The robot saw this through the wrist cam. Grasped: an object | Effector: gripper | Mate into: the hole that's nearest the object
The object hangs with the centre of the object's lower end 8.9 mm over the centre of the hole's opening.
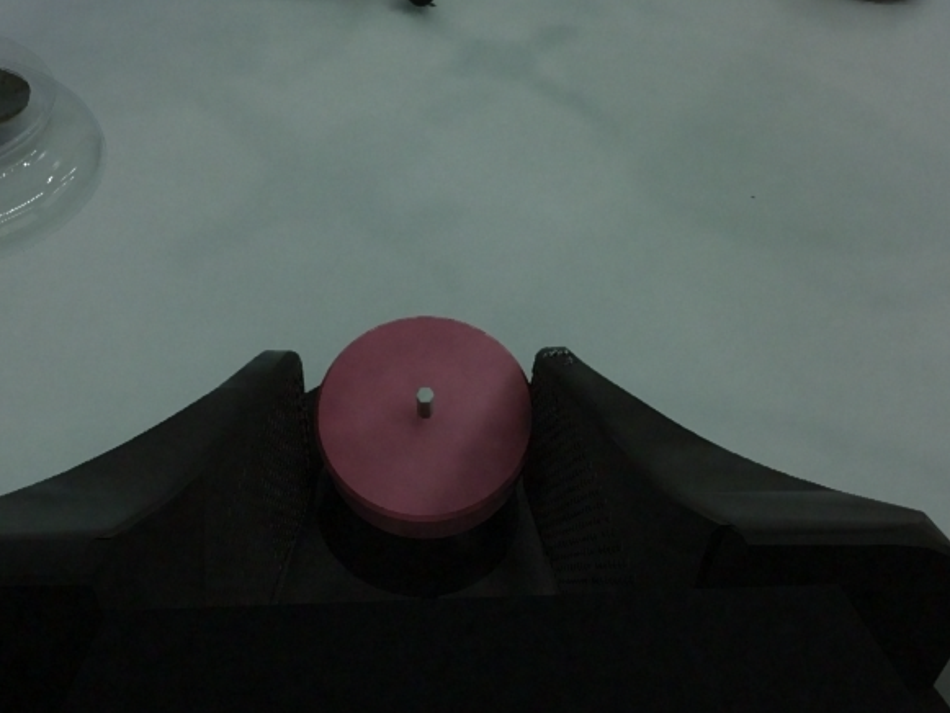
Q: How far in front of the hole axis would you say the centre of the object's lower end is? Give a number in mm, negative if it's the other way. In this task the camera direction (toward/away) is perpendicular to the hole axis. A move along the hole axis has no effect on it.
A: -7.1
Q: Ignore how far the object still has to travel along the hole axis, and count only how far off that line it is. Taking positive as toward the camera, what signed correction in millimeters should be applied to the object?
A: +7.1 mm
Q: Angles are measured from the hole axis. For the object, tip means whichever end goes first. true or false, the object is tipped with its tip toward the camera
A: false
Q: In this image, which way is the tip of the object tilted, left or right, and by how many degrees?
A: Right, 4 degrees
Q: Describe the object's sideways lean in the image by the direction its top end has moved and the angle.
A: Left, 4°
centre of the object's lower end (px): (426, 439)
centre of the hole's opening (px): (418, 499)
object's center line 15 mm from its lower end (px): (425, 407)
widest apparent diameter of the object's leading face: 201 px
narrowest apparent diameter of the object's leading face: 188 px
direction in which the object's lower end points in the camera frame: [-0.02, 0.38, 0.93]
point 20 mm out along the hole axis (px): (431, 436)
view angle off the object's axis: 20°
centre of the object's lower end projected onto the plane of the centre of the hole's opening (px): (421, 466)
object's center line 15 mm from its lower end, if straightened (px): (436, 387)
